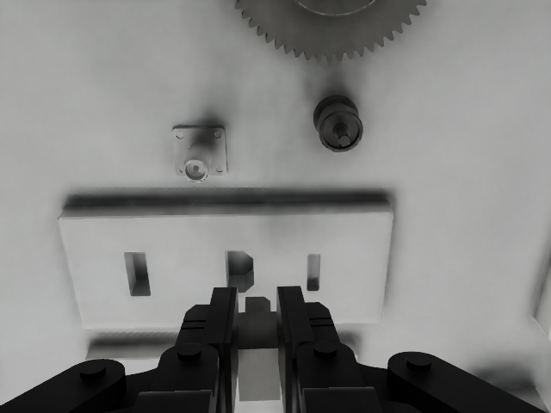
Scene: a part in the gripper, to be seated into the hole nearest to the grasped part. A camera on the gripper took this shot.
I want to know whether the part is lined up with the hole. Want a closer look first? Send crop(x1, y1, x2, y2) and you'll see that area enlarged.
crop(140, 190, 330, 380)
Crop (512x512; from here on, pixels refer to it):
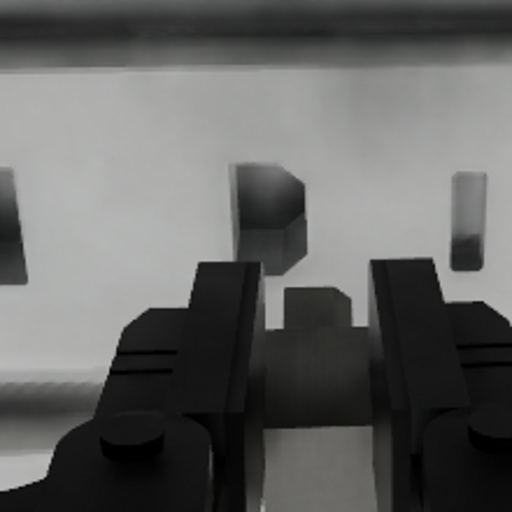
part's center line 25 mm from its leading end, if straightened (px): (319, 489)
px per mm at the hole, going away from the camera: 6.1
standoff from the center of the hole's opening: 0.0226 m
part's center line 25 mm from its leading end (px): (320, 493)
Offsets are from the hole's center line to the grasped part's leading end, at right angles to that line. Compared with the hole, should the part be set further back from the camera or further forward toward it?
Further forward
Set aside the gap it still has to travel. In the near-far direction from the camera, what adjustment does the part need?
Move it nearer the camera.
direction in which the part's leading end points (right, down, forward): [-0.03, -0.49, 0.87]
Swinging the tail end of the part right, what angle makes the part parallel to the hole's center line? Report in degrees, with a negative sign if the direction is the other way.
0
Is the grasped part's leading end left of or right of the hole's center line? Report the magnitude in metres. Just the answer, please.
right, 0.0070 m
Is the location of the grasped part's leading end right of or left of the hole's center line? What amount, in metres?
right, 0.0070 m
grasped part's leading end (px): (319, 339)
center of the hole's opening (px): (269, 221)
